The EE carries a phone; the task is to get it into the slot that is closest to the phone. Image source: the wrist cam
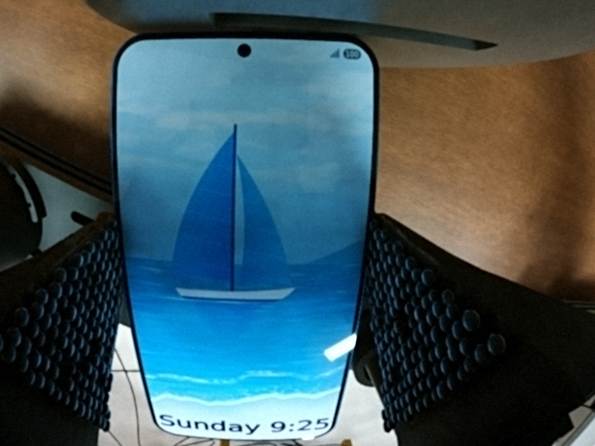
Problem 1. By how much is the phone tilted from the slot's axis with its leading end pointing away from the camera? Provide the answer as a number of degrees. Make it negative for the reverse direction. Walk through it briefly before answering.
Leading end at (248, 32)
50 mm back along its center line: (243, 209)
If it were straight, that would be at (241, 208)
The difference has a component of 0.6 px closer to the camera
At about 1.21 px/mm, that's 0.6 / 1.21 = 0.5 mm
Its tail end leans asin(0.5 / 50) = 1° that way, so its leading end points farther from the camera
Answer: 1
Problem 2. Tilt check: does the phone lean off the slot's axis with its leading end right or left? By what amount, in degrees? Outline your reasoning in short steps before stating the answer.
Leading end at (248, 32)
50 mm back along its center line: (243, 209)
If it were straight, that would be at (241, 208)
The difference has a component of 3.0 px right
At about 3.46 px/mm, that's 3.0 / 3.46 = 0.9 mm
Its tail end leans asin(0.9 / 50) = 1° that way, so its leading end points left
Answer: left, 1°
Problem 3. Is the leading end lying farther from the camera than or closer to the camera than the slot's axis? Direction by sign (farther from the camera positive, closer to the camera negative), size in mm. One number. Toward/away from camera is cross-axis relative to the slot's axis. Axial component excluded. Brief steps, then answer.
Leading end at (248, 32), slot at (369, 29)
Gap along the axis ≈ 0.7 mm
Pushed straight in, it lands at (249, 29)
Its miss has a component of 5.0 px farther from the camera
Scale that way ≈ 0.91 px/mm
Offset = 5.0 / 0.91 = 5.5 mm
Answer: 5.5
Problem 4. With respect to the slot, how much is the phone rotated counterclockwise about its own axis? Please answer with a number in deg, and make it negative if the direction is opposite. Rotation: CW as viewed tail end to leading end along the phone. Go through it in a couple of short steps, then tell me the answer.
Across its leading end, its midline runs from (140, 32) to (359, 38)
Matched to the slot, that would run from (140, 32) to (359, 38)
So it's rolled about 0°
Answer: 0
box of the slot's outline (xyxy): [207, 12, 502, 51]
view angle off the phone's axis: 76°
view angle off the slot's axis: 76°
